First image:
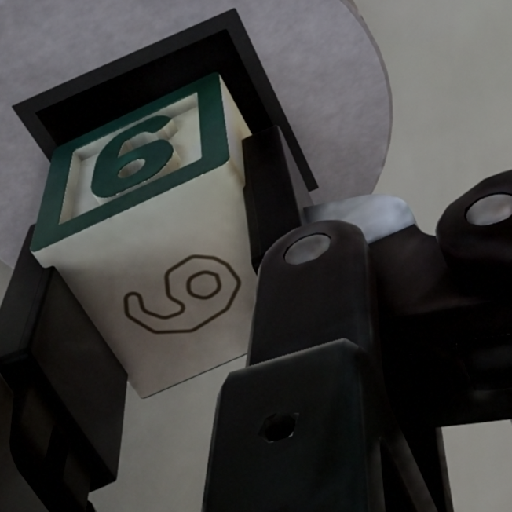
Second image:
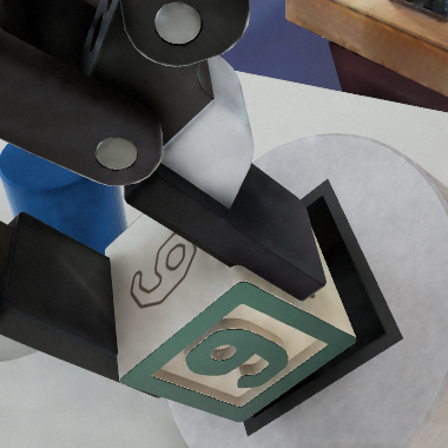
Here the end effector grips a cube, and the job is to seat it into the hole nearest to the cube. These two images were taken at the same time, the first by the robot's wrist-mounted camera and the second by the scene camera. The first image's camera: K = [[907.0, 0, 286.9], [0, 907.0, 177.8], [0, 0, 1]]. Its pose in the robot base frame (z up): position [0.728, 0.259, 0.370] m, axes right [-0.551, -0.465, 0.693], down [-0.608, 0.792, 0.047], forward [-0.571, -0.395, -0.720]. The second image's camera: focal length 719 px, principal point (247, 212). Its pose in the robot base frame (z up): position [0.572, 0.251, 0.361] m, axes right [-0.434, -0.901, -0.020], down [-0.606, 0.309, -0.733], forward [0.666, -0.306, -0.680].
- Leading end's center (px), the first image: (178, 182)
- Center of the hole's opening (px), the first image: (175, 149)
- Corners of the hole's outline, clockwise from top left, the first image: (33, 112), (226, 28), (300, 183), (130, 254)
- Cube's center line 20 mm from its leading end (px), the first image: (181, 249)
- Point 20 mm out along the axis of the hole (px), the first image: (185, 224)
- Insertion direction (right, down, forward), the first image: [-0.18, -0.58, 0.79]
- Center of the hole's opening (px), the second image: (288, 304)
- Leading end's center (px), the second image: (277, 318)
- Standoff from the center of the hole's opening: 3.9 mm
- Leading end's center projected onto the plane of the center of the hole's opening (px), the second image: (289, 322)
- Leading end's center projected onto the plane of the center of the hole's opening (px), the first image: (176, 168)

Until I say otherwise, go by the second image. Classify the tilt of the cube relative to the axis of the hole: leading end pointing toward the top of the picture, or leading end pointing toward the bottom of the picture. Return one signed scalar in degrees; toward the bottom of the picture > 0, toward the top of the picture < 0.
5

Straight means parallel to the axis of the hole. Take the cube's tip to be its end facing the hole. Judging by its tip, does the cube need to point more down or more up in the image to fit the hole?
up

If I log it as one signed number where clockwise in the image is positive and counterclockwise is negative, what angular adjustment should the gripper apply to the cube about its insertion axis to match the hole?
2°

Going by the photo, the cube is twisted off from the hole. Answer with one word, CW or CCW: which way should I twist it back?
CW

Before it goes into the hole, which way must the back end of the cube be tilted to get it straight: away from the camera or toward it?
The back end must be tilted 6° toward the camera.

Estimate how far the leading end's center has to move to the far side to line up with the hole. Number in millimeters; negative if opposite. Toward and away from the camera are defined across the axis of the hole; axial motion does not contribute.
1.7

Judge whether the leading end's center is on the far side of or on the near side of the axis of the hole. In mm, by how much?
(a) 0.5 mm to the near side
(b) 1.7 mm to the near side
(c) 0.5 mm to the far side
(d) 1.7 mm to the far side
b

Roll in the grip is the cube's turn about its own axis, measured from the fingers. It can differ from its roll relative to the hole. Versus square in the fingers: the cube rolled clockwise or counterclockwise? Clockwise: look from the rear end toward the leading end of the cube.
Counterclockwise
